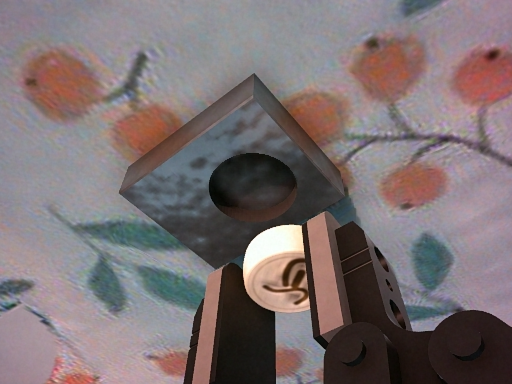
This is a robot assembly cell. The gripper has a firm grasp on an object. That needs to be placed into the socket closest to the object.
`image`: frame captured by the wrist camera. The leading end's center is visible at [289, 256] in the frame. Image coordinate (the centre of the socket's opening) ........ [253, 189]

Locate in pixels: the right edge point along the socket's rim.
[297, 189]

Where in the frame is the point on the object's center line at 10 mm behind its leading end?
[291, 283]

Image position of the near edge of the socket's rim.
[251, 153]

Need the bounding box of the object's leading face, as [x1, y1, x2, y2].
[244, 223, 333, 287]

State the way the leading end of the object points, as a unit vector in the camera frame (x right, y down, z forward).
[0.00, -0.60, 0.80]

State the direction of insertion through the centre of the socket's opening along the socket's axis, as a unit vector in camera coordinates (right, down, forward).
[0.02, -0.63, 0.77]

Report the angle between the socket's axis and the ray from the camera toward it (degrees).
39.0°

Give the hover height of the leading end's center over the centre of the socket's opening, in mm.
24.9 mm

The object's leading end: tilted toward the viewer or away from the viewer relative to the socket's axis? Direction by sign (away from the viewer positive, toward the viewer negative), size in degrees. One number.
2.4

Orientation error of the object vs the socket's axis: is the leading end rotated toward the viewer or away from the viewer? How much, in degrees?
Away, 2.4°

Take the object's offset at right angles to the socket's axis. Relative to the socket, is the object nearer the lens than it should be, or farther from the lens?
Farther

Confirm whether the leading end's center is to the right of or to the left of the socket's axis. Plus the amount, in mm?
Right, 10.4 mm

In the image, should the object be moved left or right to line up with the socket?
Left
